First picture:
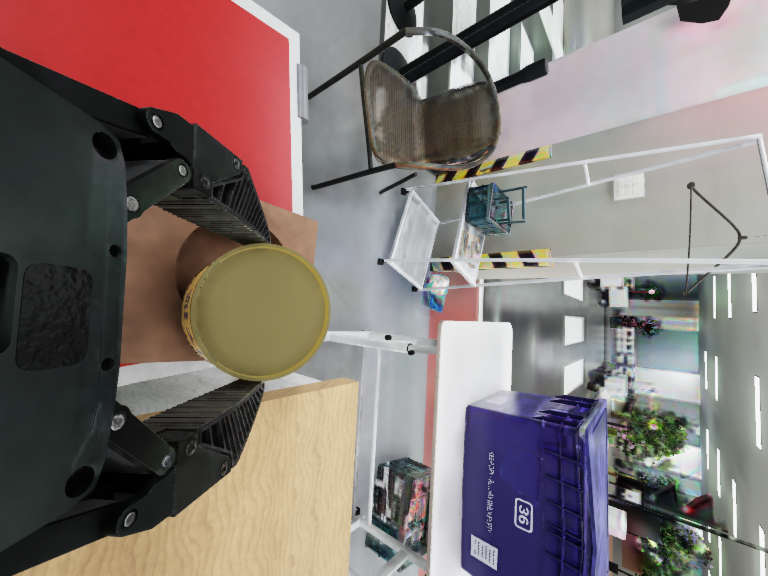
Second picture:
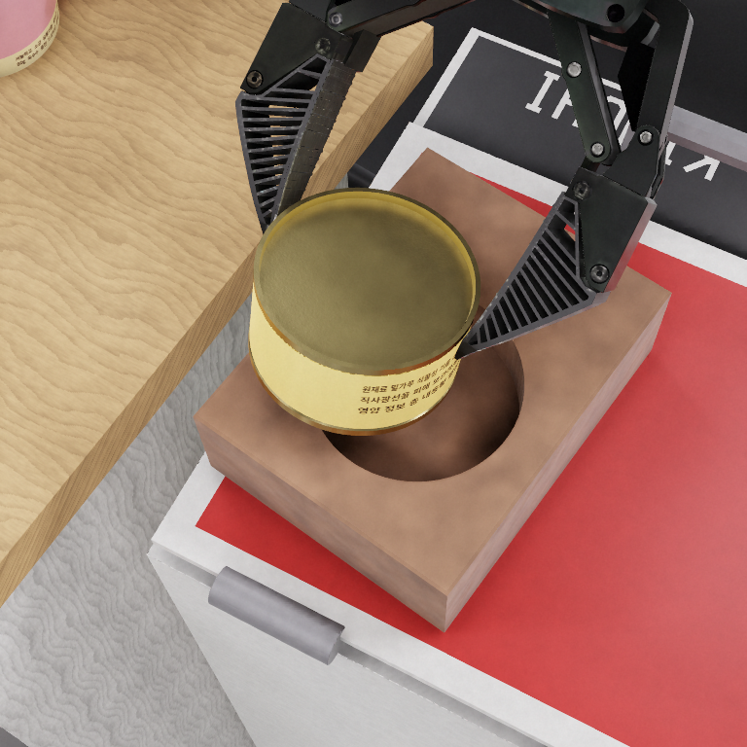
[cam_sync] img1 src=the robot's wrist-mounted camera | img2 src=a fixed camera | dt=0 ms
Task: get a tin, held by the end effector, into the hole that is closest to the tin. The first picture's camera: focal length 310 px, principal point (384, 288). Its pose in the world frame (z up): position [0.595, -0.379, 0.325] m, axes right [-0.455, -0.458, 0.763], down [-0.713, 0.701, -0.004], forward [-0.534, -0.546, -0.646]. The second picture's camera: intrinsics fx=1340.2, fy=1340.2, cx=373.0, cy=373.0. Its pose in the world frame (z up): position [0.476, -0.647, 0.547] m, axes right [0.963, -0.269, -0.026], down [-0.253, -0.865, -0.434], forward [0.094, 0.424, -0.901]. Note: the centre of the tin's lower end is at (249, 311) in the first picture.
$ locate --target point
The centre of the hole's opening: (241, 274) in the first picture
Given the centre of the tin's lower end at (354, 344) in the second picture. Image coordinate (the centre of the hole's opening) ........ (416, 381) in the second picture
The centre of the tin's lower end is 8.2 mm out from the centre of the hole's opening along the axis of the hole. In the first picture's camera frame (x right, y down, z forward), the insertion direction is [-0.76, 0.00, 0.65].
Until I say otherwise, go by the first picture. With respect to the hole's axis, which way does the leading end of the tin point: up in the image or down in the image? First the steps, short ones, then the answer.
Leading end at (249, 311)
30 mm back along its center line: (264, 311)
If it were straight, that would be at (273, 313)
The difference has a component of 3.1 px up in the image
At about 1.74 px/mm, that's 3.1 / 1.74 = 1.8 mm
Its back end leans asin(1.8 / 30) = 3° that way, so its leading end points down in the image
So: Down
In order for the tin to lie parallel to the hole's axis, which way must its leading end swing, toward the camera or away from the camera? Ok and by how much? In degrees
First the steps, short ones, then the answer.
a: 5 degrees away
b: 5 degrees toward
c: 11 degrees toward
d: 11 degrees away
If it were straight, the tin would be seen about 26° from end-on
It's seen about 15° from end-on
Its back end leans 26 - 15 = 11° toward the camera, so its leading end points away from the camera
So: c
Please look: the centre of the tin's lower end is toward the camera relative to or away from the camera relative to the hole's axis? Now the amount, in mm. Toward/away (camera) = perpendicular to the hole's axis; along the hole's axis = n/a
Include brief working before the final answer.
The first picture: leading end at (249, 311), hole at (241, 274)
The second picture: leading end at (354, 344), hole at (416, 381)
Let g be the gap along the axis, d the offset away from the first picture's camera, and s the offset downward in the first picture
s ≈ 24.0 mm
In the first picture it looks 2.3 mm out along the axis: 0.43 g + 0.9 d - 0.11 s = 2.3
In the second picture it looks 12.7 mm out along the axis: 0.43 g - 0.79 d + 0.44 s = 12.7
Solving: g = 8.0 mm, d = 1.7 mm
So: Away, 1.7 mm
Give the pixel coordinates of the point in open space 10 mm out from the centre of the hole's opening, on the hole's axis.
(248, 274)
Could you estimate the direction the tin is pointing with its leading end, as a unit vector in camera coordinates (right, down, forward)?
[-0.63, 0.07, 0.78]
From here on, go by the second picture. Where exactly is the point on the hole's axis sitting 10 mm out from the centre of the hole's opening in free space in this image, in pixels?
(416, 368)
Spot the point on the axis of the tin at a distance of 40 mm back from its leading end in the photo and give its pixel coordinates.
(368, 274)
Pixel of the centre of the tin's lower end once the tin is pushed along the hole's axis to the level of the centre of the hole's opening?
(355, 354)
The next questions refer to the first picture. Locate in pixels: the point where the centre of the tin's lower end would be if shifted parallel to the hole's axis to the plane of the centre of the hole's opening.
(243, 311)
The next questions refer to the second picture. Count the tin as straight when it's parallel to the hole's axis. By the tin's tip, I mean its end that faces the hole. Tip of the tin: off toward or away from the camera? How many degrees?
Toward, 7°
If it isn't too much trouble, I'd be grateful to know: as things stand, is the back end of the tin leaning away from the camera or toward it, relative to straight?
Away
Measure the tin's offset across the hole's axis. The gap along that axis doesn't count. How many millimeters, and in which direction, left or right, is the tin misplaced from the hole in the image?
21.2 mm, left
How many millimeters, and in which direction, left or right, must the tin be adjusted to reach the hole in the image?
21.2 mm, right
